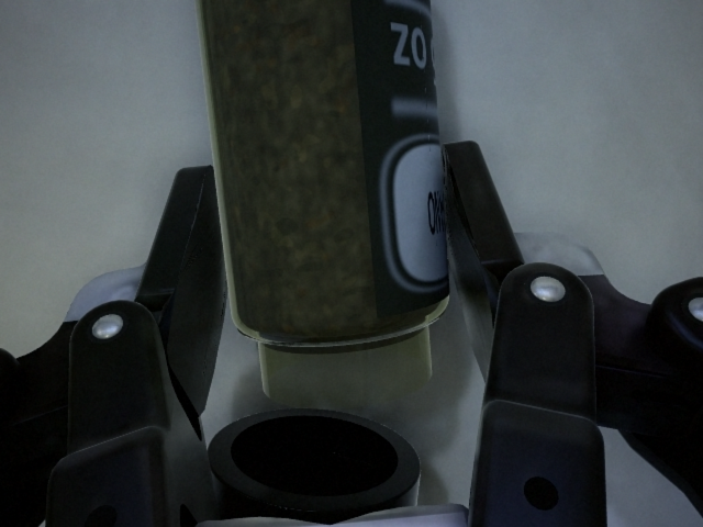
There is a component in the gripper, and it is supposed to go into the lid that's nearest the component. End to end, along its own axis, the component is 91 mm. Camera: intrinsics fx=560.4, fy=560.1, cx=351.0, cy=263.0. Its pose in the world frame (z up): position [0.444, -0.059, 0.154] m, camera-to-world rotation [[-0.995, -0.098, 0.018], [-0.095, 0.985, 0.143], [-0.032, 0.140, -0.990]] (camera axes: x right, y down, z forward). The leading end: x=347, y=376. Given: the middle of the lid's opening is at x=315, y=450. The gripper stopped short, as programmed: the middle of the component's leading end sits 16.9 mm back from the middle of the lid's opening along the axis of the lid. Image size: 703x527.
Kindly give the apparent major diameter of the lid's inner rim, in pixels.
168
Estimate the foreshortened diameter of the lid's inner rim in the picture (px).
79
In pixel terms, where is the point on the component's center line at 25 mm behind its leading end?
x=336, y=256
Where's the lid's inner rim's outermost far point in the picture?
x=320, y=416
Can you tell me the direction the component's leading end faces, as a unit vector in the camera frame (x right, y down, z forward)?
[0.09, 0.99, 0.13]
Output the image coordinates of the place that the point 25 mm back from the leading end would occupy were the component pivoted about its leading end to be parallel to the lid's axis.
x=359, y=256
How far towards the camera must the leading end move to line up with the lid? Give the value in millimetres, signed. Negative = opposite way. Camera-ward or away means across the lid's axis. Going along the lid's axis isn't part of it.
-0.4
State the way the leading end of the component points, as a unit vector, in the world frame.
[-0.18, 0.98, 0.01]
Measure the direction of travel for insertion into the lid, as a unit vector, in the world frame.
[0.00, 1.00, 0.01]
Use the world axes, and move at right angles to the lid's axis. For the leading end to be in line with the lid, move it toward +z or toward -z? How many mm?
0.3 mm -z
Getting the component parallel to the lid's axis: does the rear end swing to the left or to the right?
right
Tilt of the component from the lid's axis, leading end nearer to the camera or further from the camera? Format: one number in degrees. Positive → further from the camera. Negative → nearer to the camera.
-1
